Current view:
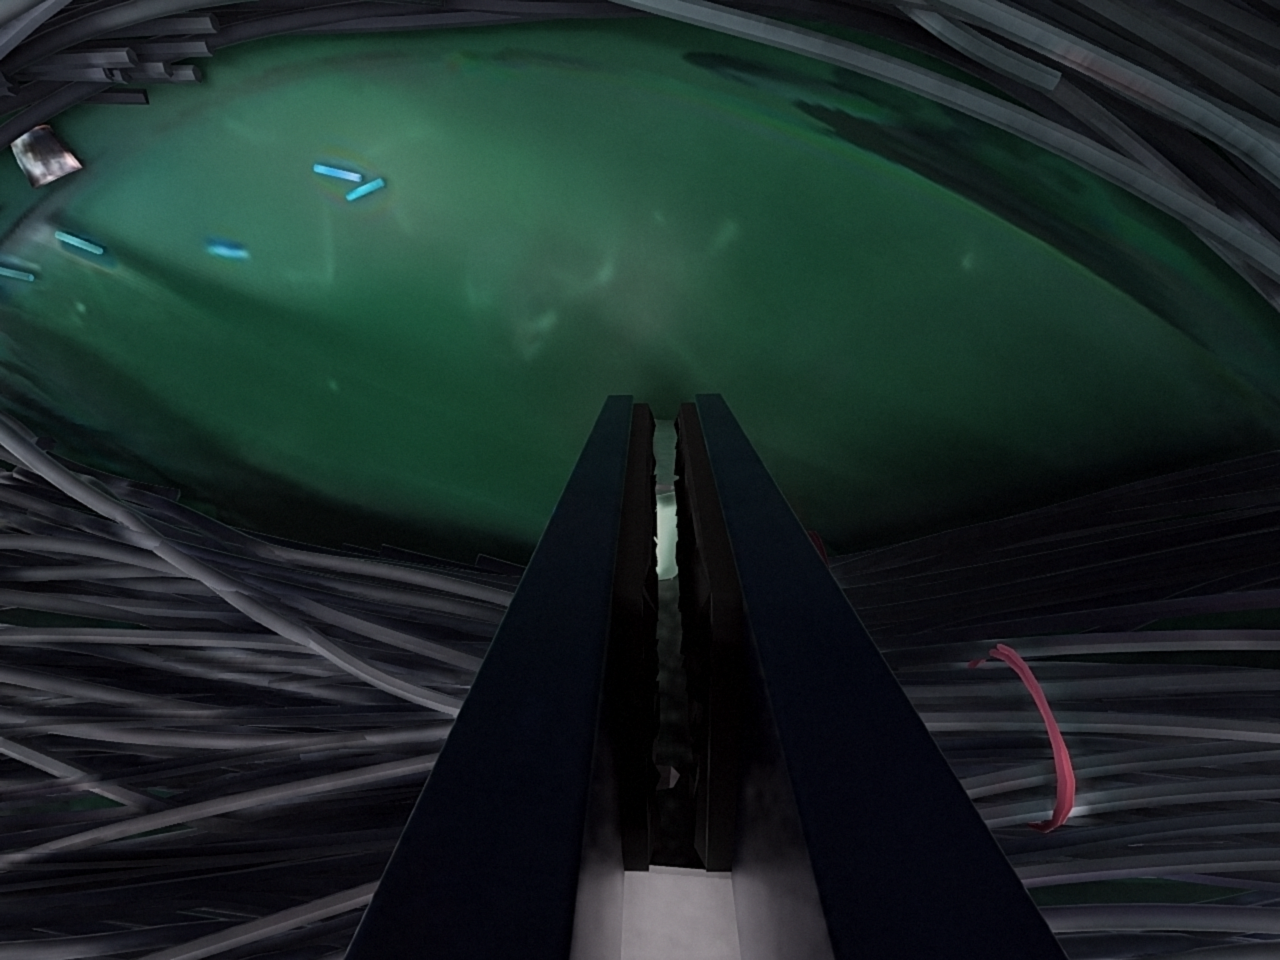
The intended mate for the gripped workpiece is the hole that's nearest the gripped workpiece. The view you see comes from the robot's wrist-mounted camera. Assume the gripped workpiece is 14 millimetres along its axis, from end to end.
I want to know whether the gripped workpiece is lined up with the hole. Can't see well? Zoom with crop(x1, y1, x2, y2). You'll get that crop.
crop(610, 470, 760, 620)
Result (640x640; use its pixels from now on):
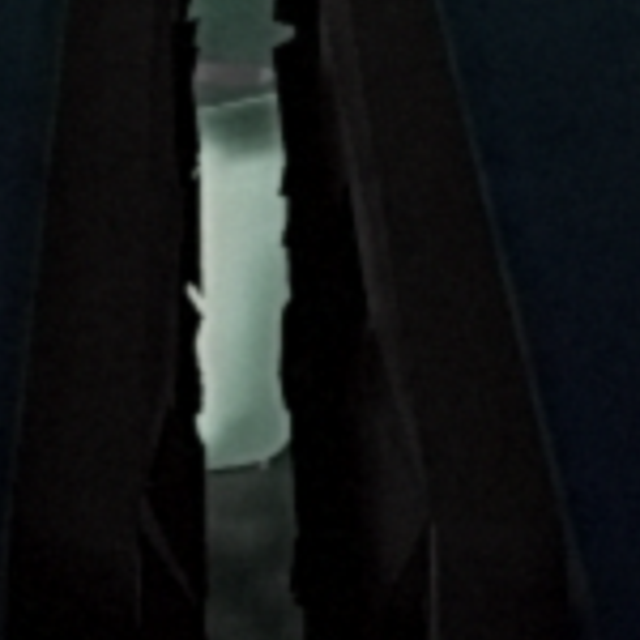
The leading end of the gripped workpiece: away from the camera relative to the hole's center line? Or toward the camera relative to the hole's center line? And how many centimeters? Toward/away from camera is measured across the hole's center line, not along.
Toward, 0.20 cm
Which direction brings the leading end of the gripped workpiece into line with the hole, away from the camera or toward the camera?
Away
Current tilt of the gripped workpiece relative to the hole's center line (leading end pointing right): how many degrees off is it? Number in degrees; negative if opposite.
+3.2
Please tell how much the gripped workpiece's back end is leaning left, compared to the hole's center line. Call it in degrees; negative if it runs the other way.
+3.2
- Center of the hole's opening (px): [214, 451]
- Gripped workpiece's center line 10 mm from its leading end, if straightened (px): [251, 216]
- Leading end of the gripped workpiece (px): [232, 477]
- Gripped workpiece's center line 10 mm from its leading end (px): [235, 215]
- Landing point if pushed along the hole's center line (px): [232, 479]
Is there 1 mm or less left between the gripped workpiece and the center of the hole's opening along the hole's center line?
Yes
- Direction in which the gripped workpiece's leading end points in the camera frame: [0.00, 0.95, 0.32]
